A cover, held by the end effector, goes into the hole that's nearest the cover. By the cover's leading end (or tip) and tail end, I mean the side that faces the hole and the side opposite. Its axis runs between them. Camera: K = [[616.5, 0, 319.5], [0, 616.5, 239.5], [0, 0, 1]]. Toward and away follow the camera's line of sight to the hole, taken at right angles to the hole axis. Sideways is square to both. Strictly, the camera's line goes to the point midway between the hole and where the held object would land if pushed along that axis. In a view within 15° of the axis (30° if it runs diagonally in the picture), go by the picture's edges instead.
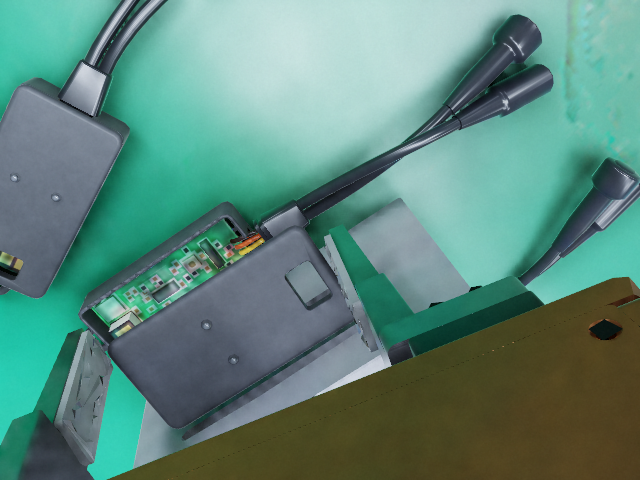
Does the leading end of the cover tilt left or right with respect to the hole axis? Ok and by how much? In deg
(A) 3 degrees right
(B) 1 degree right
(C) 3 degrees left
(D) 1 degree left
C

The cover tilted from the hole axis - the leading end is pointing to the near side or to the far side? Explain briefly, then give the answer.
If it were straight, the cover would be seen about 60° from end-on
It's seen about 65° from end-on
Its tail end leans 65 - 60 = 5° to the far side, so its leading end points to the near side
=> near side

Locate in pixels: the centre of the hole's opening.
(273, 381)

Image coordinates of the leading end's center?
(267, 375)

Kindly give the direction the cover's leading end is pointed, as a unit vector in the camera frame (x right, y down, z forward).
[0.53, 0.79, 0.30]

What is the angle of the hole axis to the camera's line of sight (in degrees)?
59

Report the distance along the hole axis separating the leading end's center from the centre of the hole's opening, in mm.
2.7

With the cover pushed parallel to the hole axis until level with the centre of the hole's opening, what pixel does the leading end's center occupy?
(272, 381)

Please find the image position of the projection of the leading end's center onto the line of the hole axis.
(268, 375)
